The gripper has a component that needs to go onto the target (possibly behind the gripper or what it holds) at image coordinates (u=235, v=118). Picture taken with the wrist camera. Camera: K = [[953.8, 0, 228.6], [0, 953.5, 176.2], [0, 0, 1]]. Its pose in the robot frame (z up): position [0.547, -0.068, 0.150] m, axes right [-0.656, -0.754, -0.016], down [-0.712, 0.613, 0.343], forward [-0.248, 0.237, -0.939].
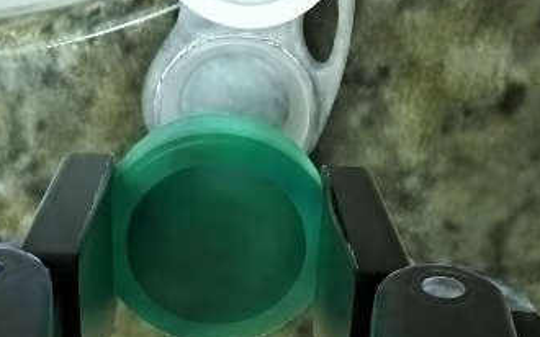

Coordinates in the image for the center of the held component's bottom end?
[216, 216]
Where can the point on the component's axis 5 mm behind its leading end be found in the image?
[216, 232]
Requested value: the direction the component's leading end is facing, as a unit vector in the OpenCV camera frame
[0.00, -0.39, 0.92]
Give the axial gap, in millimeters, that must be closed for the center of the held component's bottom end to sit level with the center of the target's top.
28 mm
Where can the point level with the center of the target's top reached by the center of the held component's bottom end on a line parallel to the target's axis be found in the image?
[221, 152]
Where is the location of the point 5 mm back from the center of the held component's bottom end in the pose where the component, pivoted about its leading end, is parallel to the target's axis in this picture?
[215, 231]
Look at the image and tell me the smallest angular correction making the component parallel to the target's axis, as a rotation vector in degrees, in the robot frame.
[1, 3, 0]
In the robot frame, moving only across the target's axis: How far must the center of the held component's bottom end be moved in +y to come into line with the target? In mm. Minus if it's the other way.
-6
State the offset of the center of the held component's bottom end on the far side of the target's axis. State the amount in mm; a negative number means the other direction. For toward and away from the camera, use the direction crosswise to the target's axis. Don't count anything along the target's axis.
6
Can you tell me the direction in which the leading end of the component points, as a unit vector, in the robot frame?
[0.05, -0.02, -1.00]
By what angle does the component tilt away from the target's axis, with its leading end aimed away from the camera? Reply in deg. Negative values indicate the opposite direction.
-3
